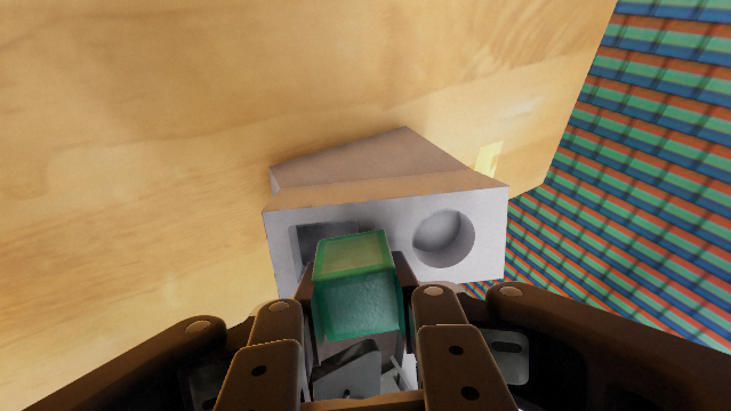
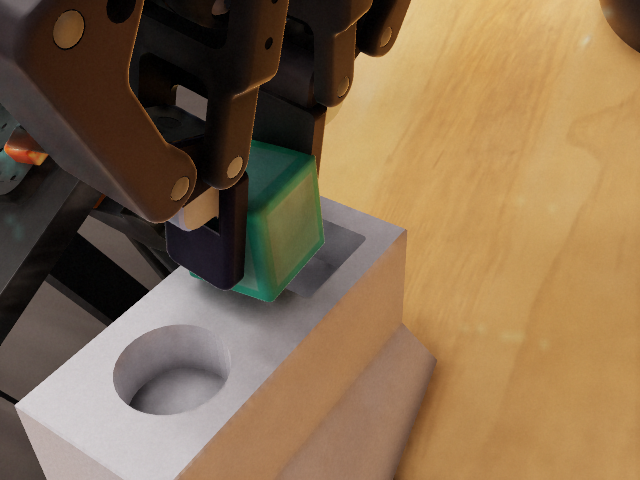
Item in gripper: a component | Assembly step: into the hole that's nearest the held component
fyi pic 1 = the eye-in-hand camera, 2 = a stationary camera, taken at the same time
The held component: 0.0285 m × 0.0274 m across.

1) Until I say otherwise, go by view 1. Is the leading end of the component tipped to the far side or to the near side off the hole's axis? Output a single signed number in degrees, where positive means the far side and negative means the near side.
-5

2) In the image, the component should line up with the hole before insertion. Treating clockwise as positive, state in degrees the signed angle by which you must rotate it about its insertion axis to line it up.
+4°

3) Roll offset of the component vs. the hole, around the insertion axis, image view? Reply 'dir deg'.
ccw 4

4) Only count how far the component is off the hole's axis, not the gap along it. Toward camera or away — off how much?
2.2 mm away from the camera.

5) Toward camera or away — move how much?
2.2 mm toward the camera.

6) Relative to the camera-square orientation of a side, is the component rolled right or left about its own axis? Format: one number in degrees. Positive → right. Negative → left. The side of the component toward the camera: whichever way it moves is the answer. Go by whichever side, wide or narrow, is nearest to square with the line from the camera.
-6

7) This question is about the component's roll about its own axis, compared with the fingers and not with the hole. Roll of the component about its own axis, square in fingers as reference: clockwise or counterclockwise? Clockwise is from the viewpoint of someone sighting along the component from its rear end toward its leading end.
counterclockwise

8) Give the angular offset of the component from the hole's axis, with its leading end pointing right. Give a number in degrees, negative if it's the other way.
0
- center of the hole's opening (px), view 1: [326, 252]
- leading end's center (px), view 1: [356, 260]
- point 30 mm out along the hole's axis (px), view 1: [321, 291]
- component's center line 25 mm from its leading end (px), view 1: [359, 299]
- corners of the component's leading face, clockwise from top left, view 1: [317, 239], [384, 227], [392, 280], [330, 291]
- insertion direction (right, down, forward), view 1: [-0.07, -0.29, 0.95]
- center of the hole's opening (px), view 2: [297, 248]
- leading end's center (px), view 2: [258, 259]
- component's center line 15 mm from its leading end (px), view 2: [250, 215]
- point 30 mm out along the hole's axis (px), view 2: [292, 161]
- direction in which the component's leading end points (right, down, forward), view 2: [0.09, 0.79, 0.60]
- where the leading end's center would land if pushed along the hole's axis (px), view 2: [259, 268]
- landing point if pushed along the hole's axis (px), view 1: [356, 257]
